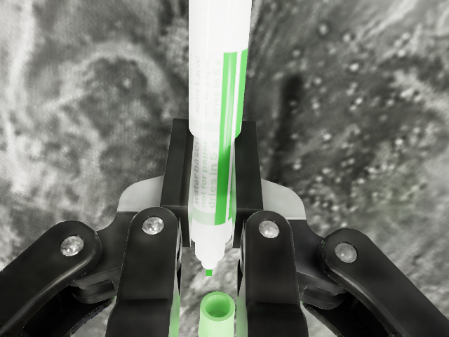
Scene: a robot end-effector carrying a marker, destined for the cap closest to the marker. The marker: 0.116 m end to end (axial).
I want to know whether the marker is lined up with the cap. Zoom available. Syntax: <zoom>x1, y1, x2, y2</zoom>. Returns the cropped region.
<zoom>130, 177, 290, 337</zoom>
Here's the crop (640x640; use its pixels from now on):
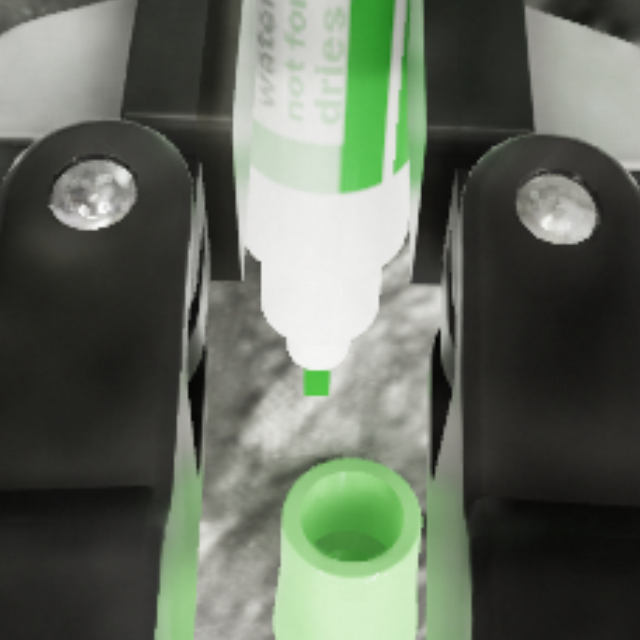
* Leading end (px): (316, 386)
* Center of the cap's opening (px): (352, 515)
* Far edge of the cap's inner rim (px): (353, 471)
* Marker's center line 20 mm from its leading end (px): (322, 251)
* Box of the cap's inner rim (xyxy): [299, 471, 404, 562]
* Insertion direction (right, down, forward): [-0.05, 0.84, 0.55]
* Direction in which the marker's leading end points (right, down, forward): [-0.05, 0.84, 0.54]
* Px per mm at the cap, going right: 8.2
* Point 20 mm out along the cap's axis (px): (359, 406)
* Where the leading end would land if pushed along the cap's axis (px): (309, 548)
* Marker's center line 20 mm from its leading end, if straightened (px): (322, 251)

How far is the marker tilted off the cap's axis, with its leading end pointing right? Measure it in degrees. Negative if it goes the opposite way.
0

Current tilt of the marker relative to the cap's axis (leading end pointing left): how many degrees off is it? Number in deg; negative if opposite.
0

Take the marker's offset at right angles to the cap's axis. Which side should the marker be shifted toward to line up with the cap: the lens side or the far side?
the far side

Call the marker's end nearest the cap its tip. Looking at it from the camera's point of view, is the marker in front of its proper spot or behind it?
front

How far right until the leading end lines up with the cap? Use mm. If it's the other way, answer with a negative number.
4.9

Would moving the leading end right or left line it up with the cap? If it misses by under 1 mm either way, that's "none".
Right
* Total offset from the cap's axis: 6.9 mm
